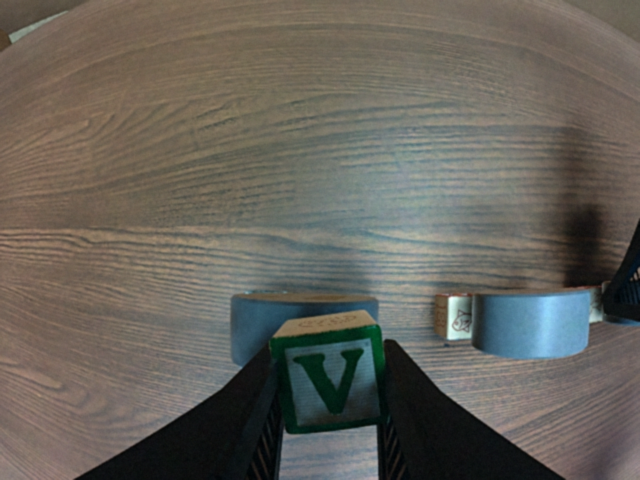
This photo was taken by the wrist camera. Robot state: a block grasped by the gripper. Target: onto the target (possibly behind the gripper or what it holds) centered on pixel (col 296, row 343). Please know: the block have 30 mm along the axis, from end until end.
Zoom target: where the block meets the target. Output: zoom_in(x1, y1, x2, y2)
zoom_in(230, 230, 440, 440)
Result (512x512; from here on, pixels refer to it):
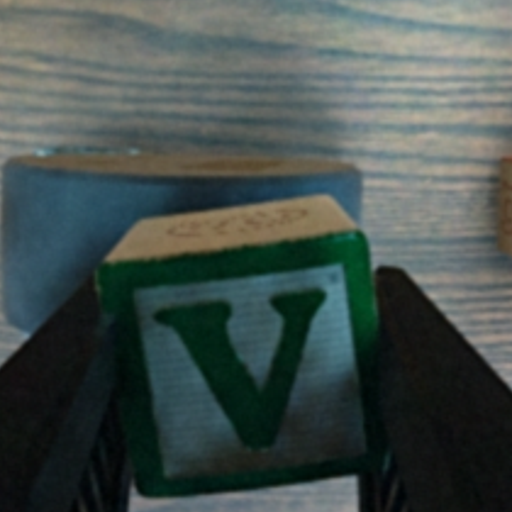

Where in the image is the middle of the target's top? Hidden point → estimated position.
(162, 276)

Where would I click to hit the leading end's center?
(246, 304)

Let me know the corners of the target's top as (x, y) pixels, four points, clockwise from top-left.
(110, 177), (217, 180), (214, 369), (110, 365)

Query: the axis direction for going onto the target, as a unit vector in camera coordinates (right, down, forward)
[0.03, 0.13, 0.99]

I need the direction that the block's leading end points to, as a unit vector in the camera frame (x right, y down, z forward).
[0.03, 0.10, 0.99]

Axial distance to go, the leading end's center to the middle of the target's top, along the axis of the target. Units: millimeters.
Can't tell exactly from nearly end-on: about 10 to 23 mm. A side view would settle it.

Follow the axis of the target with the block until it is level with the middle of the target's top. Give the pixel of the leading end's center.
(245, 285)

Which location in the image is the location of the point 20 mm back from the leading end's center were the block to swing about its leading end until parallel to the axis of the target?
(248, 343)

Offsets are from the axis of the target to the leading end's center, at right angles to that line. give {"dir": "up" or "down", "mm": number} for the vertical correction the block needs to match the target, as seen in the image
{"dir": "up", "mm": 1.4}

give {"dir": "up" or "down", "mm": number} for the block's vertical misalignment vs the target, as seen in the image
{"dir": "down", "mm": 1.4}

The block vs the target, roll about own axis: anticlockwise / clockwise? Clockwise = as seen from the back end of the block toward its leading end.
Anticlockwise

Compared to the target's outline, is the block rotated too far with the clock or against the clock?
against

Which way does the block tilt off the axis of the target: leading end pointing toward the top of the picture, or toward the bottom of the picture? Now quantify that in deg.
1.5 degrees up

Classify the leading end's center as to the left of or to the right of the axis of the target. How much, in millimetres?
13.5 mm right

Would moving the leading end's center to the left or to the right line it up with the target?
Left

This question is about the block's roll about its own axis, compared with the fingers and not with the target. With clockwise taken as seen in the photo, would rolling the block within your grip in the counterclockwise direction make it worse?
Yes

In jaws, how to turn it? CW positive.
+8.3°
